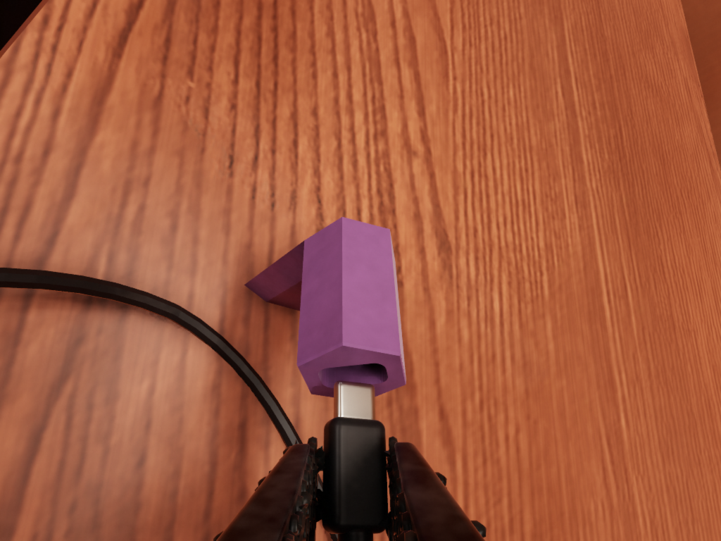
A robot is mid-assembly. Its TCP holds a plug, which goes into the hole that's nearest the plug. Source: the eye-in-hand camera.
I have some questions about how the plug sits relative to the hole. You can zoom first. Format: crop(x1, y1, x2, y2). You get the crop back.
crop(230, 291, 480, 541)
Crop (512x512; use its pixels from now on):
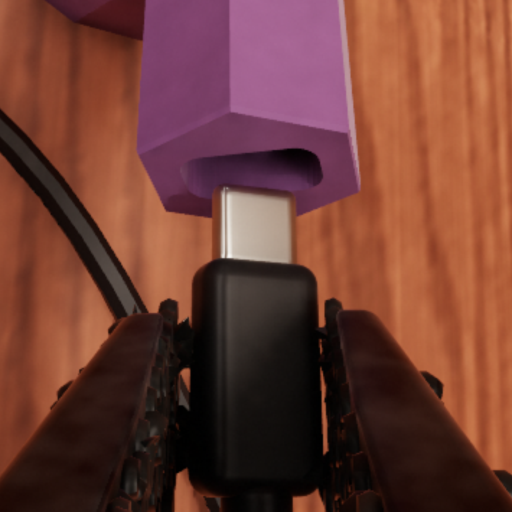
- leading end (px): (254, 187)
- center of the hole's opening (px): (252, 174)
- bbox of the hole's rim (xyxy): [181, 148, 322, 198]
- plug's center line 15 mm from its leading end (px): (255, 356)
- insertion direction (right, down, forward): [-0.03, -0.76, 0.65]
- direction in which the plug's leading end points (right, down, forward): [-0.01, -0.88, 0.47]
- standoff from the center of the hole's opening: 1.4 mm

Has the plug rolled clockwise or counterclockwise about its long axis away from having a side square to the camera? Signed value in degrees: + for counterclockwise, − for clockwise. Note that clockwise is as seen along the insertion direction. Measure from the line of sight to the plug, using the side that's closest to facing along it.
-24

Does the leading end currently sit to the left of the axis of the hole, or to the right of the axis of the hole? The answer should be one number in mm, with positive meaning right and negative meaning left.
0.2

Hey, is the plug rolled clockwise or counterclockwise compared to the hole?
clockwise

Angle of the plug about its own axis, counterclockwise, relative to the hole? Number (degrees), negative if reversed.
-34

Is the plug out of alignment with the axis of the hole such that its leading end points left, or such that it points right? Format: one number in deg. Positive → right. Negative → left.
1

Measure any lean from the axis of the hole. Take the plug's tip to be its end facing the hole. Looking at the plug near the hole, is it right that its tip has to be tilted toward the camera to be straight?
No

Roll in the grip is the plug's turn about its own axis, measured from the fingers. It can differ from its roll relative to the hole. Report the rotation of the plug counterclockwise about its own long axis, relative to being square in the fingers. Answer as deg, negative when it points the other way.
-25
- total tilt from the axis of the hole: 13°
